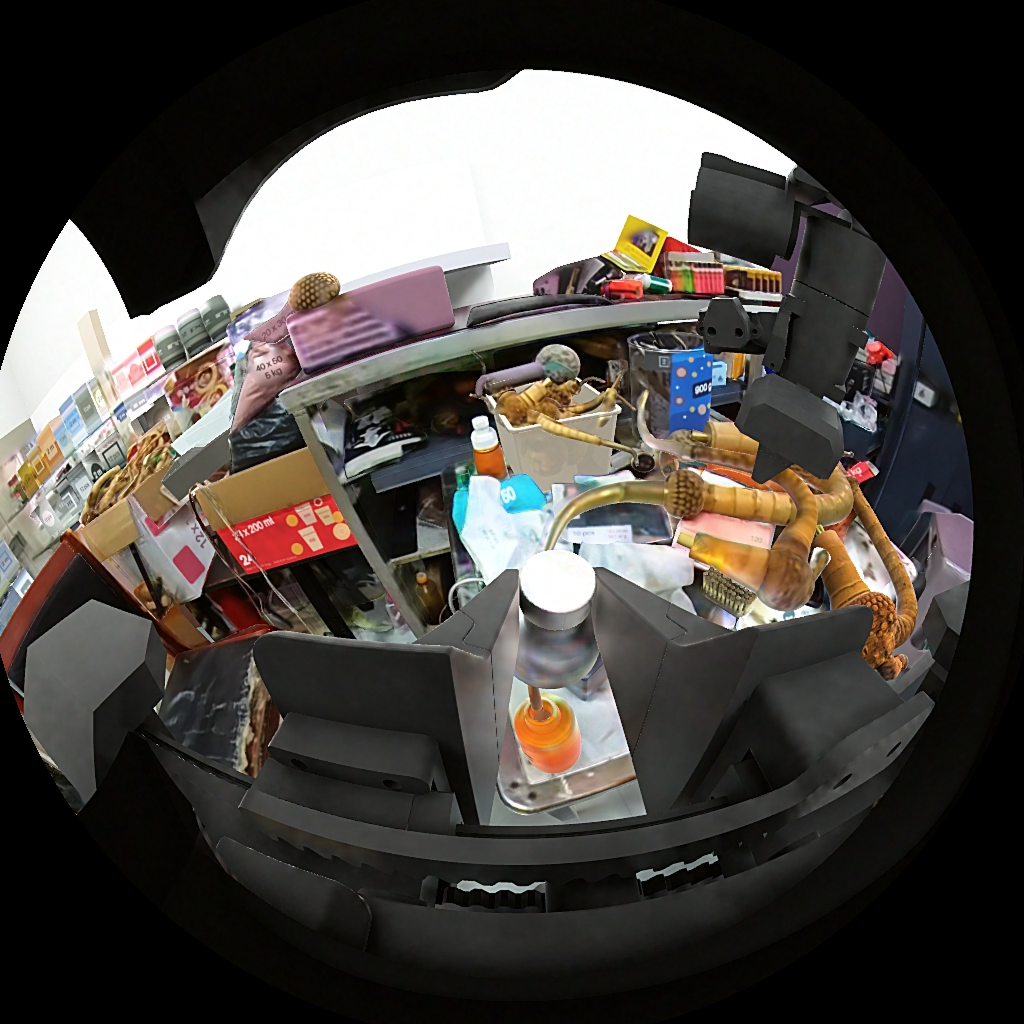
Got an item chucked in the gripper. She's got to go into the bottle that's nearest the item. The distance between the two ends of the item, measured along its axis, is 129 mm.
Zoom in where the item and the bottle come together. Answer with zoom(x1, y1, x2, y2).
zoom(470, 670, 570, 770)
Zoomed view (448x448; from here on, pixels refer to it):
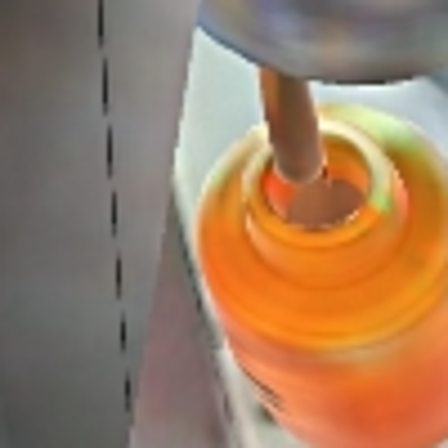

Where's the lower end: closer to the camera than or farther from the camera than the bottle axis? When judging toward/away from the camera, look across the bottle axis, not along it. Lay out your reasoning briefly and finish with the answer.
Lower end at (299, 162), bottle at (316, 179)
Gap along the axis ≈ 14.5 mm
Pushed straight in, it lands at (312, 199)
Its miss has a component of 17.1 px closer to the camera
Scale that way ≈ 6.5 px/mm
Offset = 17.1 / 6.5 = 2.6 mm
Answer: Closer

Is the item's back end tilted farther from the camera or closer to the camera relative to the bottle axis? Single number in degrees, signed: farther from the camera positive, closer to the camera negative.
-8

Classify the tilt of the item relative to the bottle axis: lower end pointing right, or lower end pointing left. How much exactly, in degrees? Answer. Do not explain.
Left, 7°
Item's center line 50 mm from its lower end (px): (317, 29)
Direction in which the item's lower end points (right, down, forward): [0.02, 0.73, 0.68]
